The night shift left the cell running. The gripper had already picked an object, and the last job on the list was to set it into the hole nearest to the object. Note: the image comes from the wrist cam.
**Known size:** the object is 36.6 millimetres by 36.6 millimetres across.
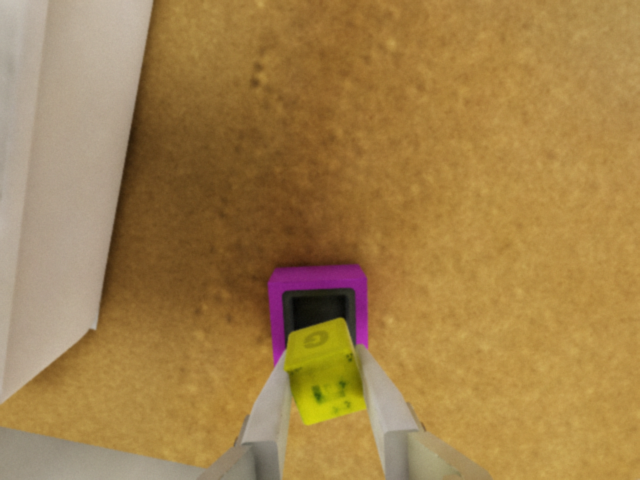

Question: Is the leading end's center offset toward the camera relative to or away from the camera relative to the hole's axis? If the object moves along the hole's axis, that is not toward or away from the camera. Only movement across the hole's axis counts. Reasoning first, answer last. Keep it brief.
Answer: Leading end at [324, 348], hole at [319, 323]
Gap along the axis ≈ 19.4 mm
Pushed straight in, it lands at [323, 332]
Its miss has a component of 9.4 px away from the camera
Scale that way ≈ 1.32 px/mm
Offset = 9.4 / 1.32 = 7.1 mm
Answer: away
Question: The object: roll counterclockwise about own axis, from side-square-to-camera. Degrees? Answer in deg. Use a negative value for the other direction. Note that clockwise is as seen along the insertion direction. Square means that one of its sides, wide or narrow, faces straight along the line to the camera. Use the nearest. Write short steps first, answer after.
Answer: Across its leading end, its midline runs from [297, 356] to [351, 340]
Square to the camera, that would run from [296, 350] to [352, 346]
So it's rolled about 14° counterclockwise
Answer: 14
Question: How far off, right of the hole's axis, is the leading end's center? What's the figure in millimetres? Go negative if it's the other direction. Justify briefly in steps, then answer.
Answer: Leading end at [324, 348], hole at [319, 323]
Gap along the axis ≈ 19.4 mm
Pushed straight in, it lands at [323, 332]
Its miss has a component of 2.7 px right
Scale that way ≈ 1.42 px/mm
Offset = 2.7 / 1.42 = 1.9 mm
Answer: 1.9
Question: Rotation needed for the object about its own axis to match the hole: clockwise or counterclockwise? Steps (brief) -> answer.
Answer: Across its leading end, its midline runs from [297, 356] to [351, 340]
Matched to the hole, that would run from [296, 349] to [352, 346]
So it's rolled about 15° counterclockwise
Answer: clockwise
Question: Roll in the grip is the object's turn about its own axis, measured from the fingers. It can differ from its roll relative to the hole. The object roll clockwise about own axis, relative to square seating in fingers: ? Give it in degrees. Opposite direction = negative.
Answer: -14
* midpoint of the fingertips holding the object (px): [324, 360]
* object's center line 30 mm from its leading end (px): [326, 381]
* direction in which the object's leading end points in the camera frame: [-0.03, -0.20, 0.98]
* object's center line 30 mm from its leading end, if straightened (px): [326, 380]
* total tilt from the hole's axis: 2 degrees
